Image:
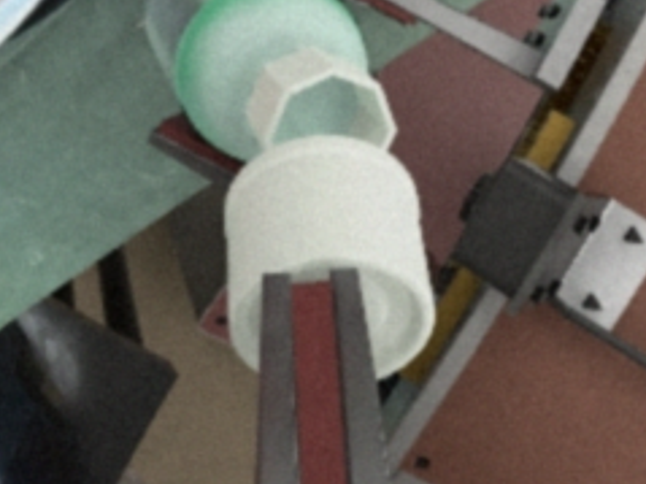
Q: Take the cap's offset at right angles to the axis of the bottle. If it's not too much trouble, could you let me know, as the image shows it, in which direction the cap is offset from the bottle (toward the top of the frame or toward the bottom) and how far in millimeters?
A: Toward the bottom of the frame, 4.0 mm

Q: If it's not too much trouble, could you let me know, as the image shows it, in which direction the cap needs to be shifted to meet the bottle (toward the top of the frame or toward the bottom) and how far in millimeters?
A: Toward the top of the frame, 4.0 mm

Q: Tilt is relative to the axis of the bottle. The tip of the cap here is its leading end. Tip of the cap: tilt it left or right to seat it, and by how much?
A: Left by 12°

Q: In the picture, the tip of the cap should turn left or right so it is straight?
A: left

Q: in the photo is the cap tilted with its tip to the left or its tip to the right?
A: right

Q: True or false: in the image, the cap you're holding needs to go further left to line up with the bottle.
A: False

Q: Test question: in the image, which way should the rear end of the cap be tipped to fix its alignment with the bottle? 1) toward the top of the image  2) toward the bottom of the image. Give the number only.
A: 1
